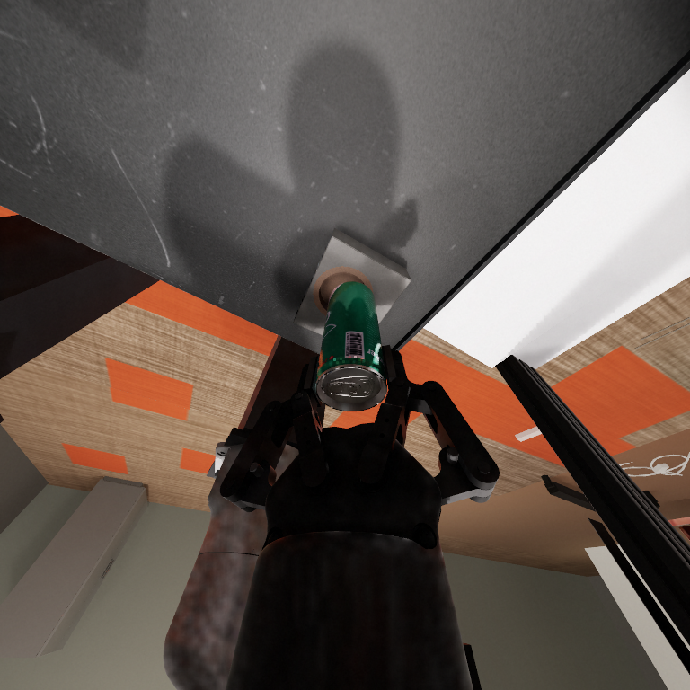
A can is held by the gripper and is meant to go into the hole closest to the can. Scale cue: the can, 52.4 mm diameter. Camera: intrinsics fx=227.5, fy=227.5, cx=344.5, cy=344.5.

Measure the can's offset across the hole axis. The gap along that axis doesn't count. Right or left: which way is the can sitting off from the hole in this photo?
right
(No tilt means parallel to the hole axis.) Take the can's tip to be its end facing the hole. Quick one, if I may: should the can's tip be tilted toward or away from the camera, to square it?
Away
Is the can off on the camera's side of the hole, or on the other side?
the other side
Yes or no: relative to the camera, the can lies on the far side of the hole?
Yes
